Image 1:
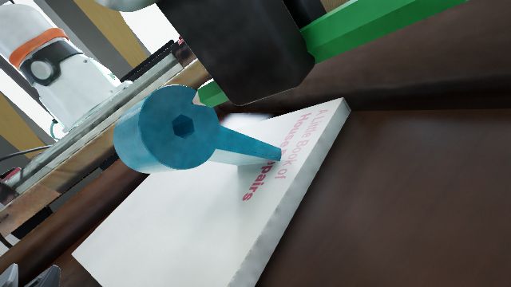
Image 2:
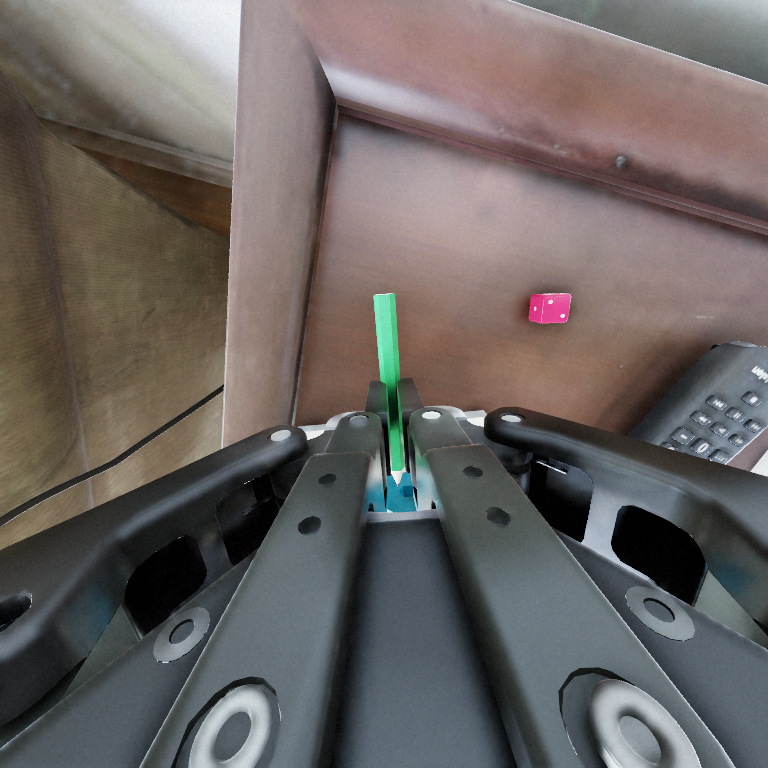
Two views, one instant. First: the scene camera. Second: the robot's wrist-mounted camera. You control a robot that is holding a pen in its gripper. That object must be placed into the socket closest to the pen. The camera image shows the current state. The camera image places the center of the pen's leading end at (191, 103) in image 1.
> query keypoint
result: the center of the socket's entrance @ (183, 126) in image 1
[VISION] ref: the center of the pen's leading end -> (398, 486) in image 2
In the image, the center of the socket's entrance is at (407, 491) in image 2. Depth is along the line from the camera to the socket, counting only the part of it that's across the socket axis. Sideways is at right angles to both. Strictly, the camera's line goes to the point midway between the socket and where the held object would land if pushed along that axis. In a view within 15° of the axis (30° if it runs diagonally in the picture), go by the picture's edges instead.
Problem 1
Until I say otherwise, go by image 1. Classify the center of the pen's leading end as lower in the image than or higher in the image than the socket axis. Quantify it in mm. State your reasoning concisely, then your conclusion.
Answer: Leading end at (191, 103), socket at (183, 126)
Gap along the axis ≈ 7.1 mm
Pushed straight in, it lands at (182, 107)
Its miss has a component of 17.6 px toward the top of the picture
Scale that way ≈ 2.89 px/mm
Offset = 17.6 / 2.89 = 6.1 mm
Final answer: 6.1 mm higher

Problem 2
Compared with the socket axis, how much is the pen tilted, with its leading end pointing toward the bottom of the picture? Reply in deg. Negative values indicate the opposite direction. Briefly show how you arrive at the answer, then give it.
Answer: Leading end at (191, 103)
50 mm back along its center line: (306, 46)
If it were straight, that would be at (306, 46)
The difference has a component of 0.6 px toward the bottom of the picture
At about 5.18 px/mm, that's 0.6 / 5.18 = 0.1 mm
Its tail end leans asin(0.1 / 50) = 0° that way
Final answer: 0
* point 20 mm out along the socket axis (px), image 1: (212, 115)
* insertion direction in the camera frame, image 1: [-0.63, 0.12, 0.77]
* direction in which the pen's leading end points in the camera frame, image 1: [-0.63, 0.12, 0.77]
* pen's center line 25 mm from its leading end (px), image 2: (394, 439)
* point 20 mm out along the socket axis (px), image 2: (405, 456)
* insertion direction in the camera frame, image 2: [0.08, 0.94, 0.33]
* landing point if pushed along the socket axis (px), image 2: (399, 499)
